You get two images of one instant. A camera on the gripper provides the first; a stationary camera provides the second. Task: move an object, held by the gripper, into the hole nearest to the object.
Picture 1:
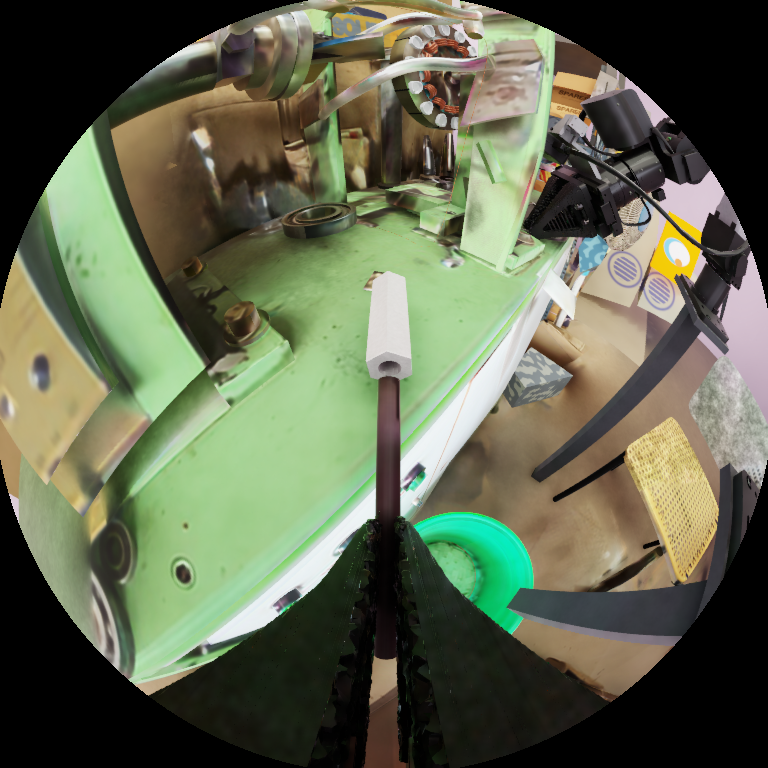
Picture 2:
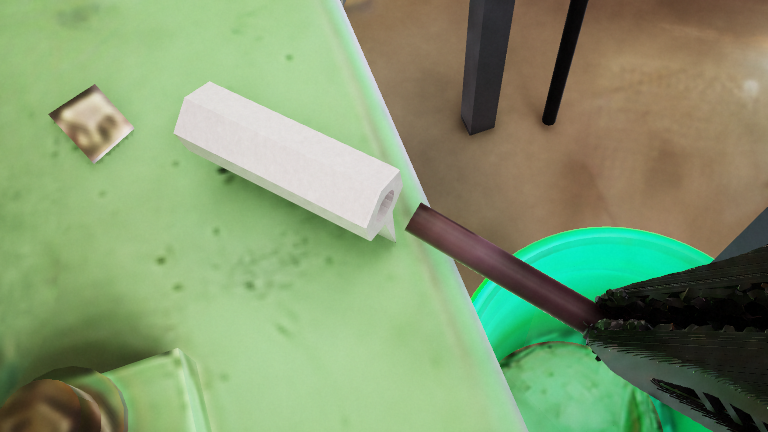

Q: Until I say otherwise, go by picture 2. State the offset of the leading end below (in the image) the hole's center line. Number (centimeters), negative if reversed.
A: -0.06
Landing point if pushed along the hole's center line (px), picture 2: (384, 202)
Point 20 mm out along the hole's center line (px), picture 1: (389, 415)
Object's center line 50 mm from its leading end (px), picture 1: (387, 533)
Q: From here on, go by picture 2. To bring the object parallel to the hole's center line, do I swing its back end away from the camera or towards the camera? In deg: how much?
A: Towards, 10.9°
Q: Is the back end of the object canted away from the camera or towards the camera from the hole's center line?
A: Away
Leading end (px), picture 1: (388, 381)
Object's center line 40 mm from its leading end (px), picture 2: (565, 304)
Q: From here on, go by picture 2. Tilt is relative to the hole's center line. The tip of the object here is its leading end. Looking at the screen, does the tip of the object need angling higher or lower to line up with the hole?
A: Lower
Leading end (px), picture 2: (412, 216)
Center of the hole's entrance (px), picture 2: (385, 206)
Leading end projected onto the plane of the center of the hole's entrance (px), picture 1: (388, 364)
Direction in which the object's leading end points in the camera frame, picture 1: [0.01, -0.91, 0.42]
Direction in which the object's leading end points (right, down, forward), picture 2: [-0.86, -0.50, 0.07]
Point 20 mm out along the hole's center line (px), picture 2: (461, 242)
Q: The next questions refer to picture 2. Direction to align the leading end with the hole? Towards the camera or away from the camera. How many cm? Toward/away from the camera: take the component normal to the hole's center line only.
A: Away, 0.22 cm
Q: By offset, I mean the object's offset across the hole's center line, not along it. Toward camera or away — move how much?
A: 2.2 mm away from the camera.
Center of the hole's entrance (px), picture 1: (389, 368)
